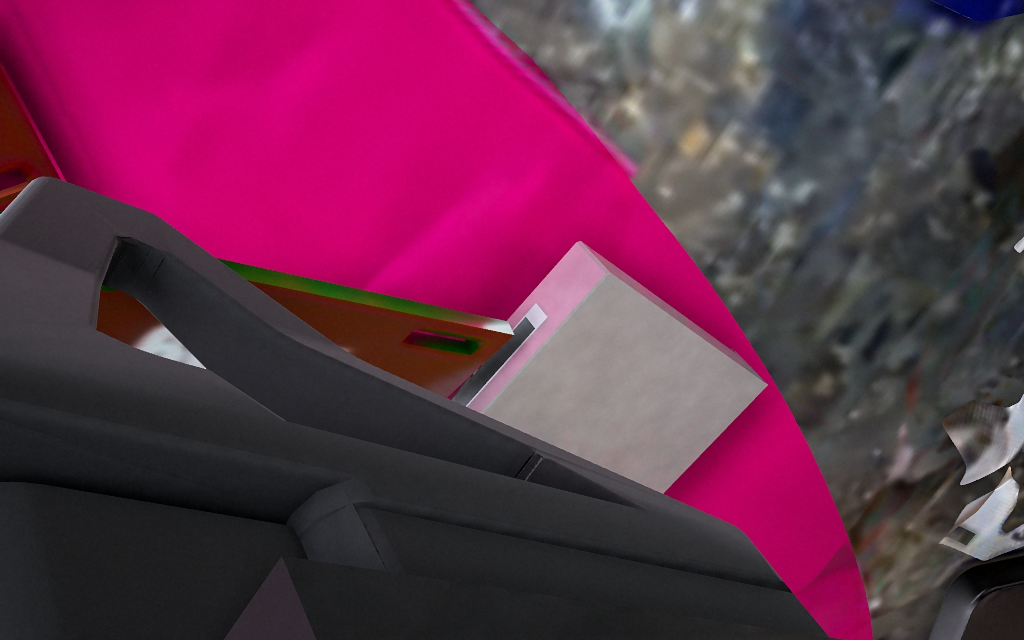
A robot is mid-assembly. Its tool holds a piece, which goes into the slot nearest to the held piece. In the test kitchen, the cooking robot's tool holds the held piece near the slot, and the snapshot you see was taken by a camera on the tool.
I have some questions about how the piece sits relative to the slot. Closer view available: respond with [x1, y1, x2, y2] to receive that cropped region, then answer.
[40, 0, 640, 600]
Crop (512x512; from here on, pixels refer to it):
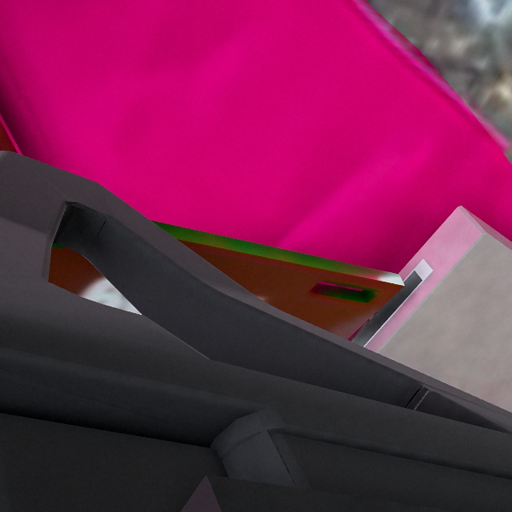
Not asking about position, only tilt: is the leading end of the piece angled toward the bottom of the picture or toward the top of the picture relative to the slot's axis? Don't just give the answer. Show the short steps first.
Leading end at (352, 326)
50 mm back along its center line: (109, 290)
If it were straight, that would be at (131, 218)
The difference has a component of 74.1 px toward the bottom of the picture
At about 6.89 px/mm, that's 74.1 / 6.89 = 10.8 mm
Its tail end leans asin(10.8 / 50) = 12° that way, so its leading end points toward the top of the picture
Answer: Up
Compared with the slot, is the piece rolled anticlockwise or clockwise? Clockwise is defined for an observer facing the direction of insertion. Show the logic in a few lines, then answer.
Across its leading end, its midline runs from (350, 320) to (354, 332)
Matched to the slot, that would run from (349, 321) to (355, 330)
So it's rolled about 14° clockwise
Answer: Clockwise
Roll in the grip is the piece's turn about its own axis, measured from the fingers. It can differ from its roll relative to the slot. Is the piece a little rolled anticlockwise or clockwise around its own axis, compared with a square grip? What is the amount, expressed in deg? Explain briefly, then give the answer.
Across its leading end, its midline runs from (350, 320) to (354, 332)
Square in the fingers, that would run from (348, 322) to (356, 330)
So it's rolled about 16° clockwise
Answer: 16° clockwise
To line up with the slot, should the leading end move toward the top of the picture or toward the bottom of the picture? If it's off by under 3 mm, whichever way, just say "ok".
ok
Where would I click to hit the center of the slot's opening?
(367, 332)
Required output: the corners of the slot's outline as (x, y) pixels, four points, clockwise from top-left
(414, 270), (422, 280), (322, 392), (315, 381)
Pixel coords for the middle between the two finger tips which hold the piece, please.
(5, 272)
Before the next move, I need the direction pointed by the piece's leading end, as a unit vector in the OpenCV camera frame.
[0.67, 0.15, 0.73]
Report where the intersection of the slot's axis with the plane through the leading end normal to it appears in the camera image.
(353, 325)
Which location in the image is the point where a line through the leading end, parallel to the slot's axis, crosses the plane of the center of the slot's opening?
(366, 333)
